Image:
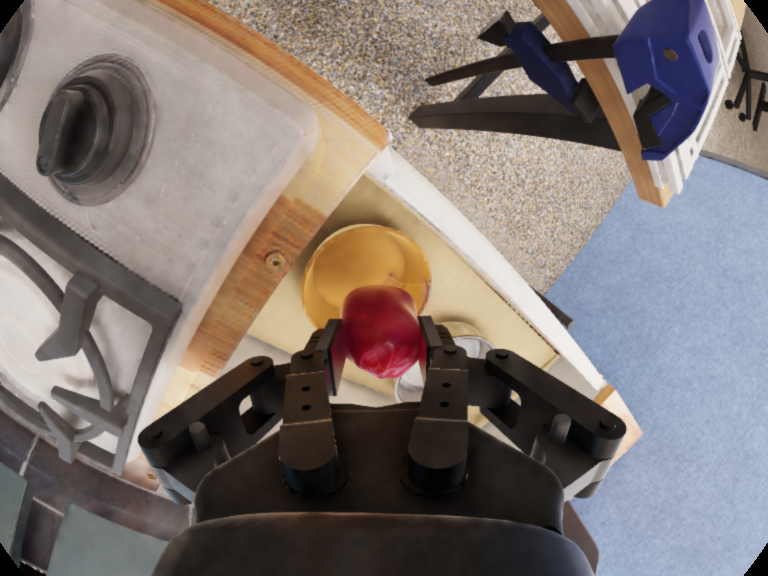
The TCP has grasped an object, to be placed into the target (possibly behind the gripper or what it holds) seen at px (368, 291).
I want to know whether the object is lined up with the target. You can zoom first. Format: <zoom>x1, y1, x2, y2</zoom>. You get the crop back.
<zoom>230, 180, 480, 430</zoom>
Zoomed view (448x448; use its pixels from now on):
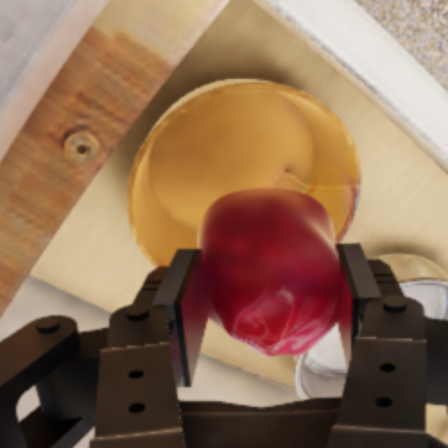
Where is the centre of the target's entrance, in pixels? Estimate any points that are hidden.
[248, 199]
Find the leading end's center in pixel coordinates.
[264, 243]
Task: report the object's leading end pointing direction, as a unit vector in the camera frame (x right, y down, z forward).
[-0.15, -0.46, 0.88]
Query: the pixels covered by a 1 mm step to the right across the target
2.9
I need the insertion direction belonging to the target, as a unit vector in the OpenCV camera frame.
[-0.25, -0.46, 0.85]
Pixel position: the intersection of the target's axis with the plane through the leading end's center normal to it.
[266, 240]
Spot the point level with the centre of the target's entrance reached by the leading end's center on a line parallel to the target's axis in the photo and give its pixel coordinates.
[246, 202]
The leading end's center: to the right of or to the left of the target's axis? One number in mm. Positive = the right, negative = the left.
-1.0
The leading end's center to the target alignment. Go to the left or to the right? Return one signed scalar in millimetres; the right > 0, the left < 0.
1.0
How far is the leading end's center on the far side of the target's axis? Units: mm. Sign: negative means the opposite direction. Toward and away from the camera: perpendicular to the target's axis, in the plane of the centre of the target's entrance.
0.8
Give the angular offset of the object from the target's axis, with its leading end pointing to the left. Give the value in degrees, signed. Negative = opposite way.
-6
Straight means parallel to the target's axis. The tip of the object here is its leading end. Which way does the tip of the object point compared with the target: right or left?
Right
